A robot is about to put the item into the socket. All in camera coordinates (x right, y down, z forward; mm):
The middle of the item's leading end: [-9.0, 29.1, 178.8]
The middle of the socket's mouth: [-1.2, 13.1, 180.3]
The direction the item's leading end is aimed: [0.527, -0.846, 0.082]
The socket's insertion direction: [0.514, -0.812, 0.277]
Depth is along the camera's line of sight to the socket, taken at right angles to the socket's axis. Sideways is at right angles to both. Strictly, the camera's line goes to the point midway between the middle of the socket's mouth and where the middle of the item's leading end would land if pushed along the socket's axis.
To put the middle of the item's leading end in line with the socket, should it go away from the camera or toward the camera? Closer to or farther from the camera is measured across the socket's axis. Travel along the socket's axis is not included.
toward
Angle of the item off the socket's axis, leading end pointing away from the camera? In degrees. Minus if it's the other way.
-11
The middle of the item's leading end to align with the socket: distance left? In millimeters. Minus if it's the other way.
1.8
